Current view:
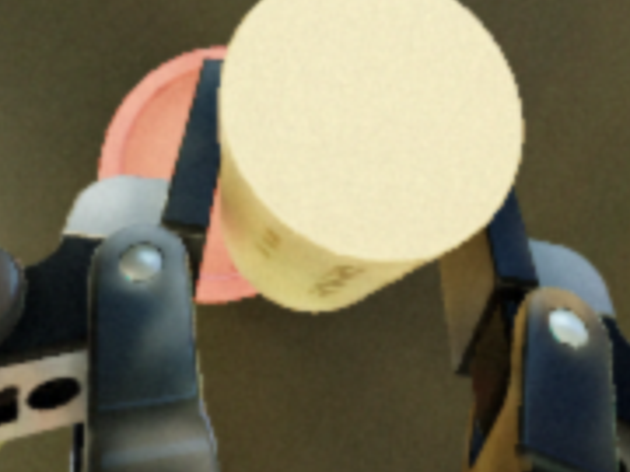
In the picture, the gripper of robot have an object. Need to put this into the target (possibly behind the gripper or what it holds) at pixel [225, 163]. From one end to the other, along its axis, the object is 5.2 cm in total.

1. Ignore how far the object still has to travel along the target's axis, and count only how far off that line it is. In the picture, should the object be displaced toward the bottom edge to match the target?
No
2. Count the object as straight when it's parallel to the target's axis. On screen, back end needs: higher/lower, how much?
Lower, 10°
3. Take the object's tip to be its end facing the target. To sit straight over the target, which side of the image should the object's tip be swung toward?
Left
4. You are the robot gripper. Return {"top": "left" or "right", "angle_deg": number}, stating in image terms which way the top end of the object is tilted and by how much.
{"top": "left", "angle_deg": 4}
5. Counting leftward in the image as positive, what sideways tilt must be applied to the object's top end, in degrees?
-4°
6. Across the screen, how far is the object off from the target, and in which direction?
15 mm to the right
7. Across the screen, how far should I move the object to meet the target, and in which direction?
15 mm to the left
